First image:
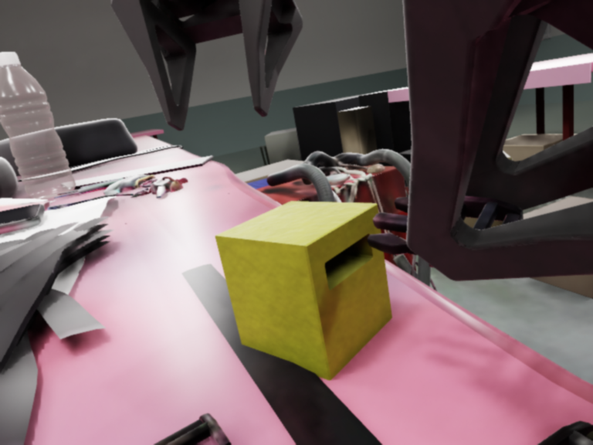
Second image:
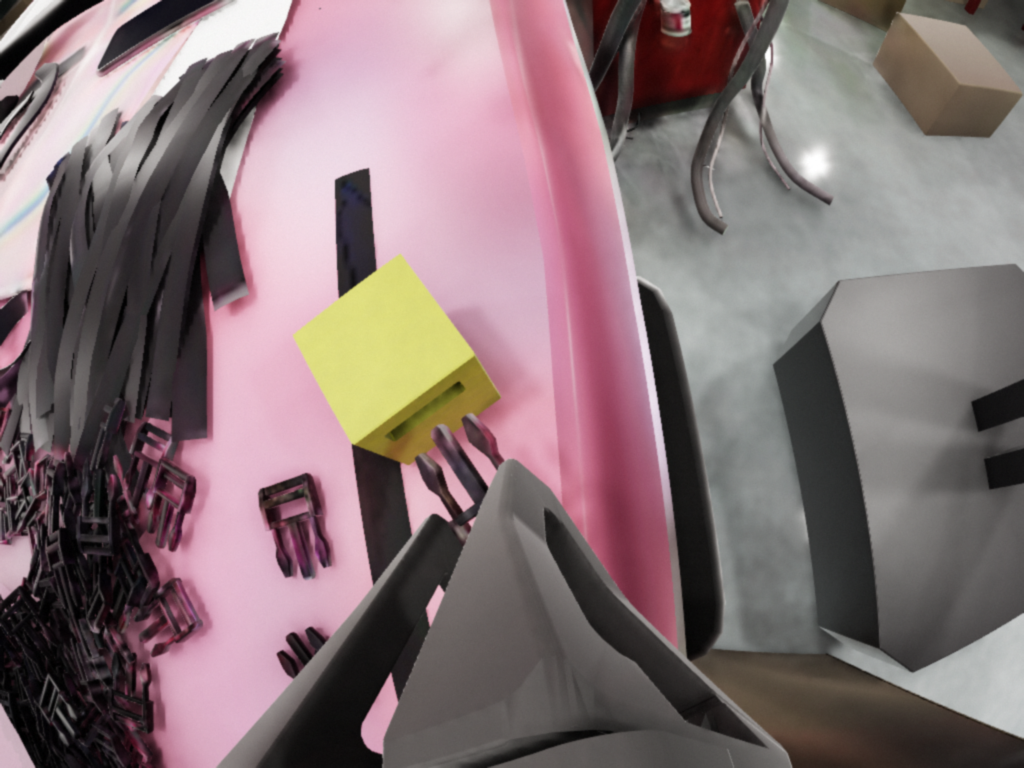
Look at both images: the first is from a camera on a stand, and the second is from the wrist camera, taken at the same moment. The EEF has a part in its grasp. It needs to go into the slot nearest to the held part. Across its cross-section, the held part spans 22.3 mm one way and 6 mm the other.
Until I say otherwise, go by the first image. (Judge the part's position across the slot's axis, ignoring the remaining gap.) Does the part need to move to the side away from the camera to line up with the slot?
Yes

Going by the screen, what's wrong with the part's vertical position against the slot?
It's high

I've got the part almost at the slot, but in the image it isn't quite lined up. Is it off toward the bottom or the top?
top

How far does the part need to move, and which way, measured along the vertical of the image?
12.6 mm toward the bottom

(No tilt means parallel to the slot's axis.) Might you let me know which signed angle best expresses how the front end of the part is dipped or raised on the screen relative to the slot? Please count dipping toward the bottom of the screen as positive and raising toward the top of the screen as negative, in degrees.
-4°

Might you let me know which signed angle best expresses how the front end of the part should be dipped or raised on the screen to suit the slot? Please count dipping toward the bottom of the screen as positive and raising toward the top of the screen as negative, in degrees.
+4°

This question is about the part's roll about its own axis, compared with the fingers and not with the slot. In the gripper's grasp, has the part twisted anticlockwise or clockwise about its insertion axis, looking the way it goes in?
Anticlockwise

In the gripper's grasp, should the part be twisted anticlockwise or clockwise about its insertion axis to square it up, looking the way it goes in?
Clockwise

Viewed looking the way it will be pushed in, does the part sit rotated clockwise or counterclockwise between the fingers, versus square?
counterclockwise

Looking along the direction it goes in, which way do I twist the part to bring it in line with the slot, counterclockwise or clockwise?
Twist it 21° clockwise.

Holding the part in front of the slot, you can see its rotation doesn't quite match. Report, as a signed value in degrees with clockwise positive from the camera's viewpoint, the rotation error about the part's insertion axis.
-21 degrees

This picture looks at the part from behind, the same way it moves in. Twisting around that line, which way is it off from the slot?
Counterclockwise.
